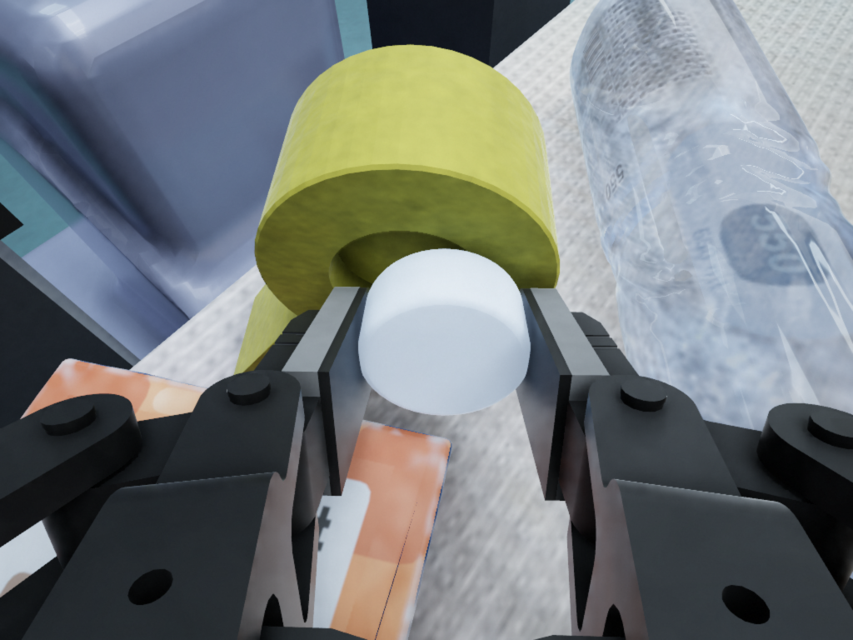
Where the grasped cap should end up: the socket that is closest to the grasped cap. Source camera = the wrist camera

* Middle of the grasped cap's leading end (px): [443, 311]
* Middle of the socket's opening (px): [407, 283]
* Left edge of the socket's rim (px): [329, 278]
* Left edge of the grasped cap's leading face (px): [366, 307]
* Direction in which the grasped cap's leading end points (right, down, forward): [0.03, -0.67, 0.74]
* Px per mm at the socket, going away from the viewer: 2.8
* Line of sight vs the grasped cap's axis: 41°
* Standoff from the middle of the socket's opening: 6.4 mm
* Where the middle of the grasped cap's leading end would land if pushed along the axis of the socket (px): [444, 285]
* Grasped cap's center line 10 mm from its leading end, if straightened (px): [442, 354]

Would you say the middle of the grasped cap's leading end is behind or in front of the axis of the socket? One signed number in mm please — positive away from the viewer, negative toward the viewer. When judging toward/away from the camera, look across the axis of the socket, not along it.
0.0

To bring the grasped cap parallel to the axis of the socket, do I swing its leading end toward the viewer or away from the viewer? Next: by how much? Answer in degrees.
17° toward

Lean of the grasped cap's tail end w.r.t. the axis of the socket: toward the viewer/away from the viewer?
Toward

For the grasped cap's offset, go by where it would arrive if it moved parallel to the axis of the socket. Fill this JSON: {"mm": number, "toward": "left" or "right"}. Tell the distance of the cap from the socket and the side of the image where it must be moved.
{"mm": 7.9, "toward": "left"}

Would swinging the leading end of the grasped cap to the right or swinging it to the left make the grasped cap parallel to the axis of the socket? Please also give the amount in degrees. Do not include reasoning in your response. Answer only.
0°

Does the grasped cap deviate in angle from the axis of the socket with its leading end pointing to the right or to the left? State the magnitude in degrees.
0°
